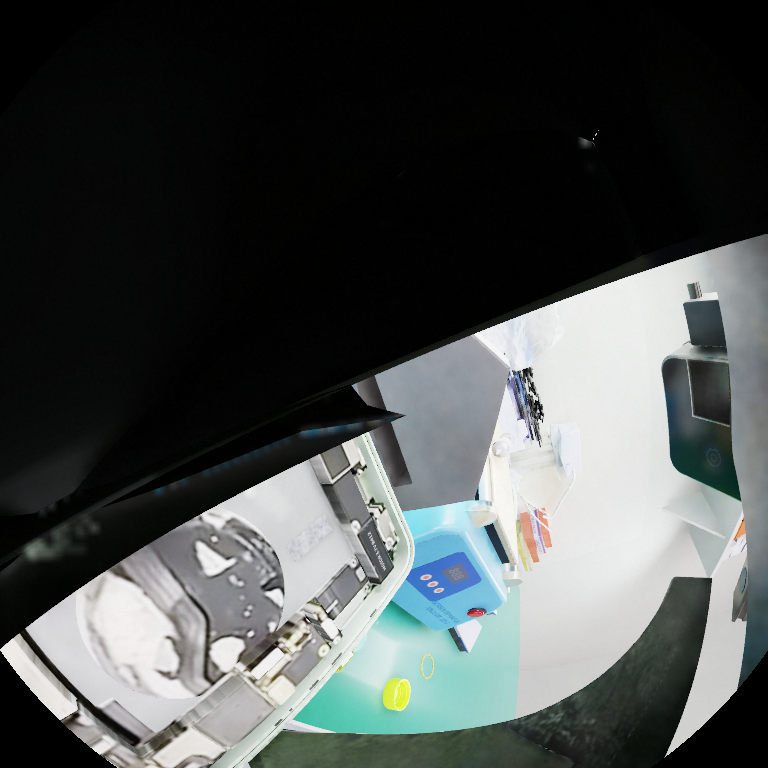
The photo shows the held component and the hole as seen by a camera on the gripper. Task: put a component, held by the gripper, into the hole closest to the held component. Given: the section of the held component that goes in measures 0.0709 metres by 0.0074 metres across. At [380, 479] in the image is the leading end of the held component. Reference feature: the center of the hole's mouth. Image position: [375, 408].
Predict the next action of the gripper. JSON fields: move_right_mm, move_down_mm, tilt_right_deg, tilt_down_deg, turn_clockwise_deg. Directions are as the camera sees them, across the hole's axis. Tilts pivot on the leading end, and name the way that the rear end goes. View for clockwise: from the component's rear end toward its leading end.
{"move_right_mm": -13.7, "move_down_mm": -16.6, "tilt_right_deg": 10, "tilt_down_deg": -7, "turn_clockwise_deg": 0}
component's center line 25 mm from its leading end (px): [336, 521]
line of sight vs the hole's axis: 26.6 degrees
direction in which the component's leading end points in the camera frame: [0.50, -0.28, 0.82]
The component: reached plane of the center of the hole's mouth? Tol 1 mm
no
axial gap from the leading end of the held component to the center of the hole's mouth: 29 mm
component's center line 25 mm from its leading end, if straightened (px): [347, 516]
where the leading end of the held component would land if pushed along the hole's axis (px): [405, 449]
